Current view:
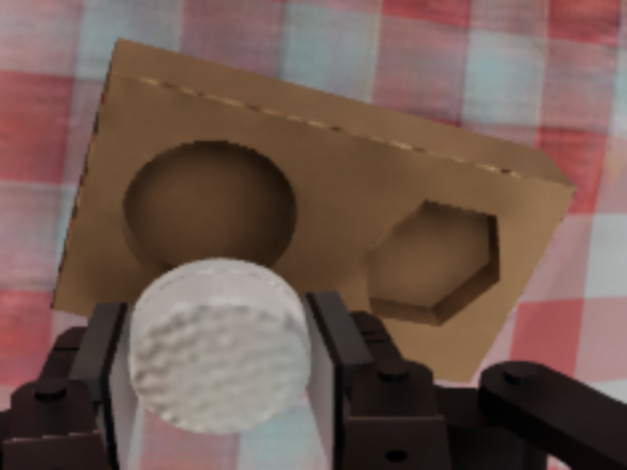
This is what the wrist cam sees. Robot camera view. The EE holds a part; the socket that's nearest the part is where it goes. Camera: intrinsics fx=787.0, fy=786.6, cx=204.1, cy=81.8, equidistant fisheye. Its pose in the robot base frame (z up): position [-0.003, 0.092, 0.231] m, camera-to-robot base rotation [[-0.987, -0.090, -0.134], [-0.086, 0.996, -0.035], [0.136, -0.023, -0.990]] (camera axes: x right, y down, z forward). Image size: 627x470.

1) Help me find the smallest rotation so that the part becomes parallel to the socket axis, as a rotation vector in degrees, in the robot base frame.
[-2, -1, 1]
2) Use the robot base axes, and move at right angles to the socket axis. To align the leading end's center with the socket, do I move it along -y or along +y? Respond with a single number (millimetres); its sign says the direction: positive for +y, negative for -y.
-12.6
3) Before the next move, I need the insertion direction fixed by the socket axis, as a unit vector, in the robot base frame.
[-0.05, -0.40, -0.92]
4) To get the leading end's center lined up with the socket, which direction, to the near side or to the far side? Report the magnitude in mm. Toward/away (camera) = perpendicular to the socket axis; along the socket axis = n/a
14.0 mm to the near side
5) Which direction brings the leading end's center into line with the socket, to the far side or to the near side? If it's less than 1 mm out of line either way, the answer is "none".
Near side
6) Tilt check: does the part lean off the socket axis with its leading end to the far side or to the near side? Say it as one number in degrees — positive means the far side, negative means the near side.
2
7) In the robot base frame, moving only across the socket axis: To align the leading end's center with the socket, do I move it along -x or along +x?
+x
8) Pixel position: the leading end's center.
[218, 330]
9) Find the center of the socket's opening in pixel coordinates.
[209, 219]
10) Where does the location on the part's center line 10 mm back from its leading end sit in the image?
[220, 362]
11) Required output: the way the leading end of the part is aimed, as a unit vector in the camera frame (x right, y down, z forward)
[-0.02, -0.34, 0.94]
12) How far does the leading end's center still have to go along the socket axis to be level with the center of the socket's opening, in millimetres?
20.9 mm
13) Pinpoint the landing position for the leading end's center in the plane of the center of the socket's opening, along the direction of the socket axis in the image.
[213, 272]
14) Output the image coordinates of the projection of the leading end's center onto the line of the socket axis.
[213, 276]
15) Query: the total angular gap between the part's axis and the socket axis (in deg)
2
